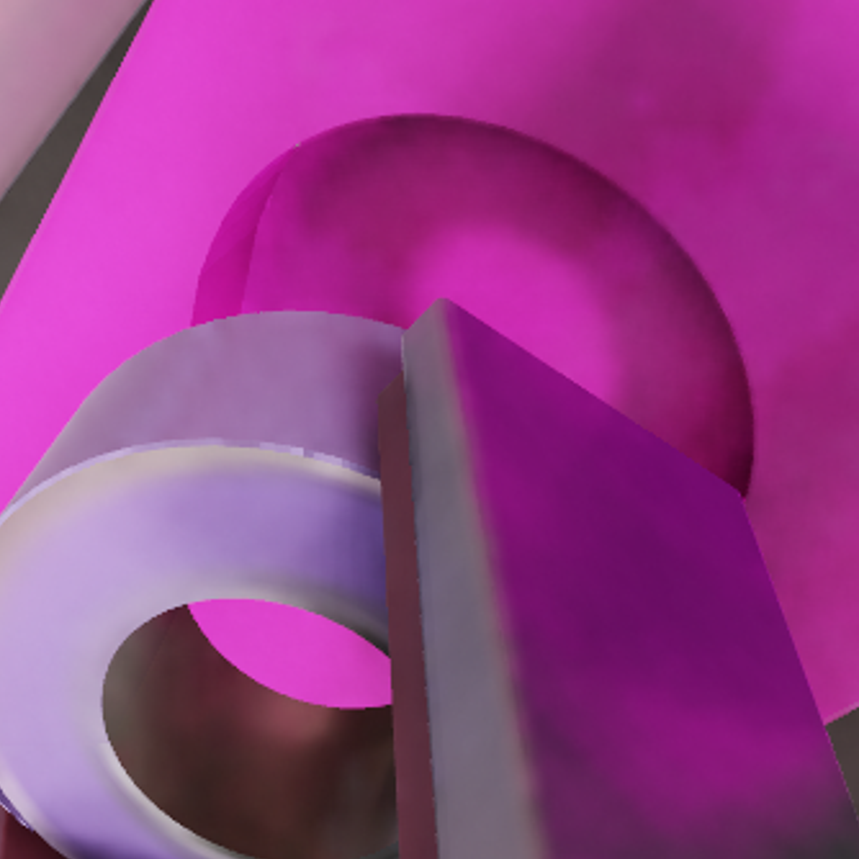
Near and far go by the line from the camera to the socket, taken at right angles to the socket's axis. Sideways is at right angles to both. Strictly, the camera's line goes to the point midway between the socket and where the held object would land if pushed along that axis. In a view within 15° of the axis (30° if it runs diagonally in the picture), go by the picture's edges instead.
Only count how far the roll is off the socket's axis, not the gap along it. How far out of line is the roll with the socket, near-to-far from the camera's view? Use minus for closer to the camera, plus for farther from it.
+3.0 mm
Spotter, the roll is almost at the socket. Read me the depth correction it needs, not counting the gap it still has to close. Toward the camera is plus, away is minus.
+3.0 mm
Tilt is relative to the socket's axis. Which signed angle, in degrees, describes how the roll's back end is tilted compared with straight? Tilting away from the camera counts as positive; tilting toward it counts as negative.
-10.8°
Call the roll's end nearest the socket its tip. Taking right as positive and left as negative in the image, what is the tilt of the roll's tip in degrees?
-10.0°
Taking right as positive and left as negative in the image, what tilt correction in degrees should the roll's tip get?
10.0°
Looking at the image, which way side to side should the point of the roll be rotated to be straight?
Right
